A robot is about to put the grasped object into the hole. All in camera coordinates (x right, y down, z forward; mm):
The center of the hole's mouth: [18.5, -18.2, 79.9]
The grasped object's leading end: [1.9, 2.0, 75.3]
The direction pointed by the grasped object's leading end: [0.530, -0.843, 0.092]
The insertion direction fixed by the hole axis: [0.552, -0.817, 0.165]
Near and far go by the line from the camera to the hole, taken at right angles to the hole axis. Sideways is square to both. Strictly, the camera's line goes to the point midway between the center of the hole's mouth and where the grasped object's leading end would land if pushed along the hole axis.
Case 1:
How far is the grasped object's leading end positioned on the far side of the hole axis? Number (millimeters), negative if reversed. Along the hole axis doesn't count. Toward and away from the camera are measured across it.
0
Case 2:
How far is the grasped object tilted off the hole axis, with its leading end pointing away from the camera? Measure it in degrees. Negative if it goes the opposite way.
-4.3
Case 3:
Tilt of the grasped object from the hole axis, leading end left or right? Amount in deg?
left, 1.6°
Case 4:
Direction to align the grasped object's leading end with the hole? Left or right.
right
